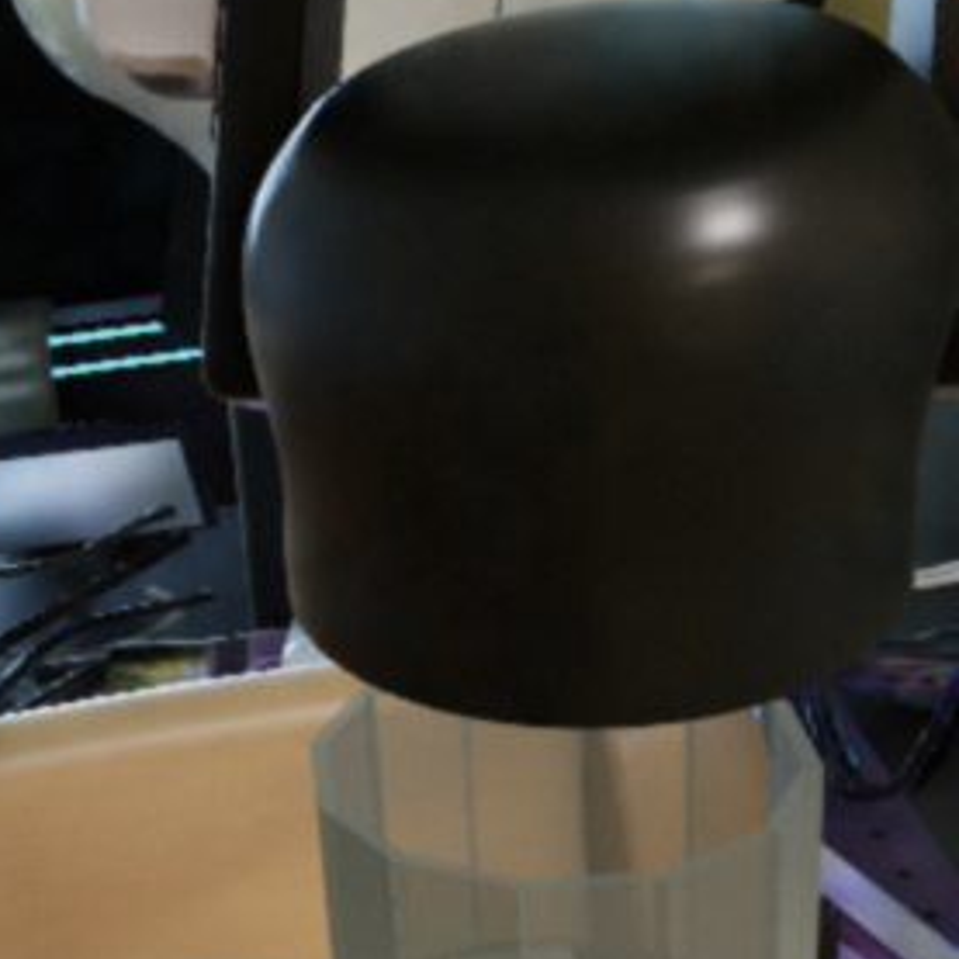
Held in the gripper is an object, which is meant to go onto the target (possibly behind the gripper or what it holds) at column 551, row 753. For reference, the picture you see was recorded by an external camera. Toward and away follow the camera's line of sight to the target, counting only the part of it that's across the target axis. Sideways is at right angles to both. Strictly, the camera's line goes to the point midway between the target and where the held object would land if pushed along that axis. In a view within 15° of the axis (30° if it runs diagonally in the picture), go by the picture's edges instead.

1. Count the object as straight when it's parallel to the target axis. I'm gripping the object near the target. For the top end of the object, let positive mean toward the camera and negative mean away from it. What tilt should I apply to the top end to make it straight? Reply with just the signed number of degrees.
-4

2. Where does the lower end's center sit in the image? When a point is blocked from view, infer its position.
[582, 565]

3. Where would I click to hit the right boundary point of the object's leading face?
[912, 553]

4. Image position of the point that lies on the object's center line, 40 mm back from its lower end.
[578, 96]

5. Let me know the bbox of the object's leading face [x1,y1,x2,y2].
[288, 431, 914, 728]

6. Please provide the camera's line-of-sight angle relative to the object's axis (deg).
58°

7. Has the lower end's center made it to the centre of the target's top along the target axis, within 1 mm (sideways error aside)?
No

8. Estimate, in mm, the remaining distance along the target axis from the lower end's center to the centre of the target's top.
18.2 mm

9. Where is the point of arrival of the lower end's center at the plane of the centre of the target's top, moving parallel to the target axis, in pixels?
[587, 750]

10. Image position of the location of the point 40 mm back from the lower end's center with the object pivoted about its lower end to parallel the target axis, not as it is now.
[568, 85]

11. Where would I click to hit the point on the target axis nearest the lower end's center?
[544, 569]

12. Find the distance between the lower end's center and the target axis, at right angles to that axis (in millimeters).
2.9 mm
